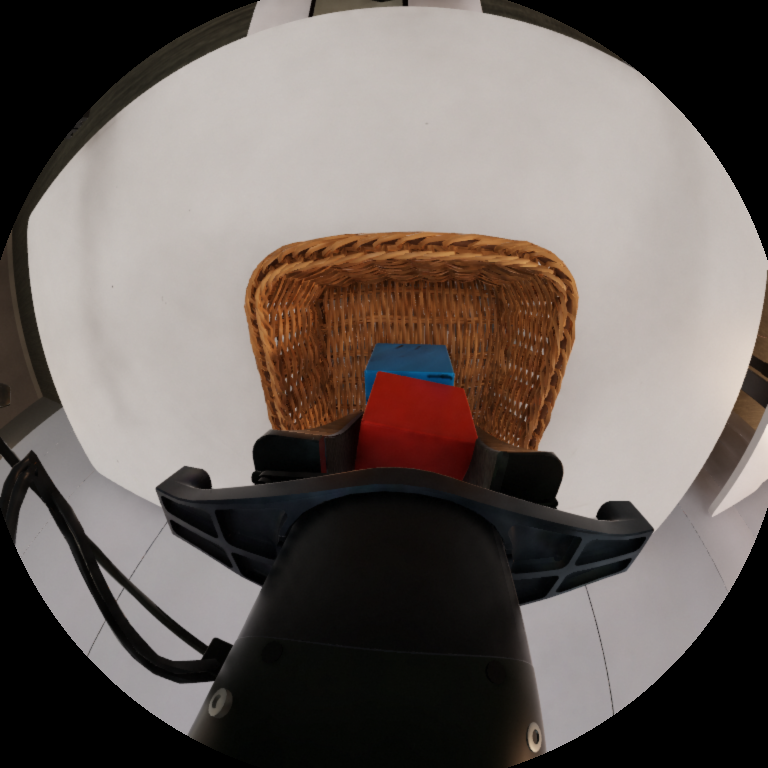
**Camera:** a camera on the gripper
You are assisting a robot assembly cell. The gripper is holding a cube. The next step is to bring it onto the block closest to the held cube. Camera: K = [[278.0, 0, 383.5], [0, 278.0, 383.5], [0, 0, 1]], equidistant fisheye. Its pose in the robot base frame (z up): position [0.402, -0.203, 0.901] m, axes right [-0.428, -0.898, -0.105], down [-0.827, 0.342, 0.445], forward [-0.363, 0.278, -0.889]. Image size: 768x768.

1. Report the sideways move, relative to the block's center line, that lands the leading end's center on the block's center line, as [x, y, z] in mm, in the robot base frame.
[3.2, 1.1, 0.0]
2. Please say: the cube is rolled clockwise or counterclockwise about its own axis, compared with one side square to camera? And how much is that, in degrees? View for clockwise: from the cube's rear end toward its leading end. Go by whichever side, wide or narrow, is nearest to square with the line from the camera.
10.3 degrees clockwise
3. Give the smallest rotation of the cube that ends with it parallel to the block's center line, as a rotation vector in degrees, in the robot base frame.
[1, 0, 0]
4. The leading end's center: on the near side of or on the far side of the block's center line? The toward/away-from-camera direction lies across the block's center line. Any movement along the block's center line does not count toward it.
Far side
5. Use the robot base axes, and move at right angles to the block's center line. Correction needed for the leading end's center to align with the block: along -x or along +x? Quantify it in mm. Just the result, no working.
3.2 mm +x
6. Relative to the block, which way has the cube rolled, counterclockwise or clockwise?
Clockwise
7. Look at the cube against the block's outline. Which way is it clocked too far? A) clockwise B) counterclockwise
A
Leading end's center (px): (412, 416)
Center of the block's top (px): (408, 411)
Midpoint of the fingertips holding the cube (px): (410, 437)
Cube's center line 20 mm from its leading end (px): (411, 436)
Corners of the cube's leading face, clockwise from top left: (377, 369), (464, 387), (440, 454), (365, 440)
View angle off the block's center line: 32.1 degrees
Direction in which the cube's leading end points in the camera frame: [0.11, -0.45, 0.89]
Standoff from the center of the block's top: 1.5 mm
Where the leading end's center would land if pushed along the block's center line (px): (412, 414)
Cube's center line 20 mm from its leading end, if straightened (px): (411, 436)
